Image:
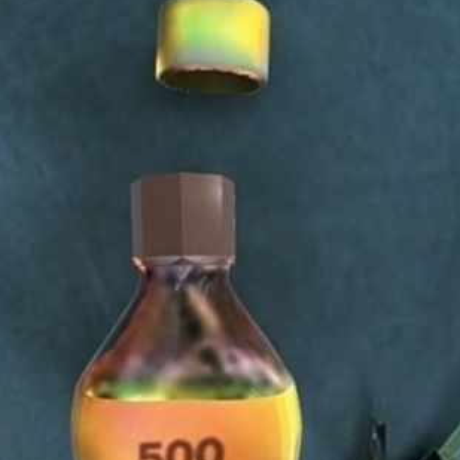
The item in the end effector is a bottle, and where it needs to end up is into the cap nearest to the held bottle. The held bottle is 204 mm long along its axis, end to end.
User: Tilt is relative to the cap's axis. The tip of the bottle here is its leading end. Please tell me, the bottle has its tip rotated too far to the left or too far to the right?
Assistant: Too far to the left.
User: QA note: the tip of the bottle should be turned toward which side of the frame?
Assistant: Right
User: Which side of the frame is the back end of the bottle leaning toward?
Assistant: Right
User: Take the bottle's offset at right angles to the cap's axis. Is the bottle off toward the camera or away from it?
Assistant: toward
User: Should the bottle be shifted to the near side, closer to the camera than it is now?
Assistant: No
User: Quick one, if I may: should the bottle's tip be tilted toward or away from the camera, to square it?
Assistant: Toward
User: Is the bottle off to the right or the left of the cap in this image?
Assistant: The left
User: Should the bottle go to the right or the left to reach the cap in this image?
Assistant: The right
